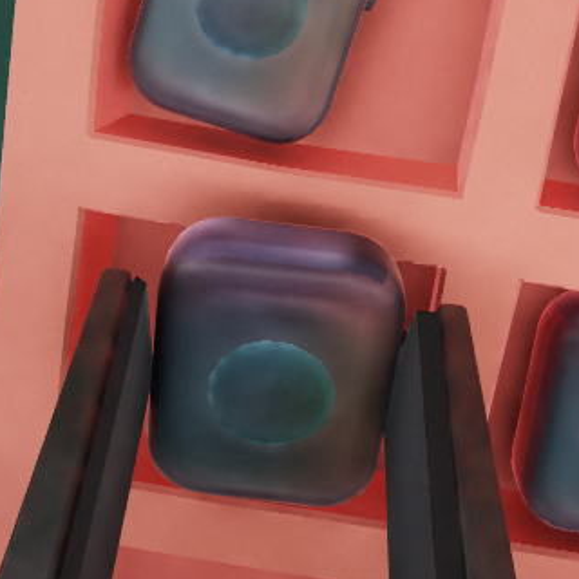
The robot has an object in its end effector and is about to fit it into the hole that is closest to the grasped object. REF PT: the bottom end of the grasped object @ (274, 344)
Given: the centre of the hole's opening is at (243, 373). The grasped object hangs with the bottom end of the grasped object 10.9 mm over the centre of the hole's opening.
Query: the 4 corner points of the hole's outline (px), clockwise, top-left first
(84, 208), (447, 268), (393, 529), (53, 471)
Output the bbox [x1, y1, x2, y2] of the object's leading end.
[154, 206, 408, 467]
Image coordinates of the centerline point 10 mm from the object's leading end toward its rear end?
(271, 384)
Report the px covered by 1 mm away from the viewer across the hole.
4.8
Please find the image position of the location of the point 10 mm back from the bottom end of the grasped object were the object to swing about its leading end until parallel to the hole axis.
(271, 376)
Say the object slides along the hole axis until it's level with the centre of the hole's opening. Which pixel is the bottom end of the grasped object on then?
(276, 313)
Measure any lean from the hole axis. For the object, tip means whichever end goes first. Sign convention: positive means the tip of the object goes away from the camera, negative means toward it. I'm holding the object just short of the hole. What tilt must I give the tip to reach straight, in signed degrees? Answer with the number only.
8
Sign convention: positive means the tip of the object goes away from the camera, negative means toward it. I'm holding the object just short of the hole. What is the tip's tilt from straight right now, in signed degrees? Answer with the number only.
-8
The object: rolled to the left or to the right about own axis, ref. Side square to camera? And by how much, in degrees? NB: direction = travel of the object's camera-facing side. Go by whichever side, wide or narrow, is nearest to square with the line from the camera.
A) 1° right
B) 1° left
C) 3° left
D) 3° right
D
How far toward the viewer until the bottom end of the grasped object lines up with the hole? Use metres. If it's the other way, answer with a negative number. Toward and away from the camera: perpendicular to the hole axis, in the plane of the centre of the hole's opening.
-0.0131
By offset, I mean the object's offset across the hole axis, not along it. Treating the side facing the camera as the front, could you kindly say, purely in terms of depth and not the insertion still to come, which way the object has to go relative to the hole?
Toward the back
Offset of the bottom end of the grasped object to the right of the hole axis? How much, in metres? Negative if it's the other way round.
0.0049
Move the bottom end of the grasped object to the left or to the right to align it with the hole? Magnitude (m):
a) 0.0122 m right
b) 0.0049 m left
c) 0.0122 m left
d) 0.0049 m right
b
